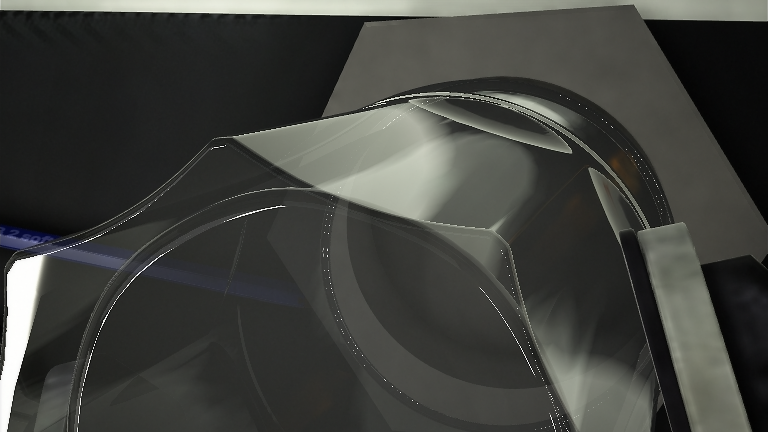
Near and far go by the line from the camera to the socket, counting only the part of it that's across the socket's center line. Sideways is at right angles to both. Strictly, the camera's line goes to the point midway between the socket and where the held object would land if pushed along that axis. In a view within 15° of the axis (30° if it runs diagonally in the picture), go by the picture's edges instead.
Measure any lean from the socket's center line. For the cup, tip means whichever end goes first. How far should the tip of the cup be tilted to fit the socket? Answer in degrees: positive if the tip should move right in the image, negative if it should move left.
-3.9°
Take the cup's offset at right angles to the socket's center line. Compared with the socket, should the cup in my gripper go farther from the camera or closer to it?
It should go farther from the camera.
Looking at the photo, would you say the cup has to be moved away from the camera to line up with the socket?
Yes
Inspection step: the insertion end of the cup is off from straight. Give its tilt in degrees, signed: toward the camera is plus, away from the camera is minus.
-5.7°
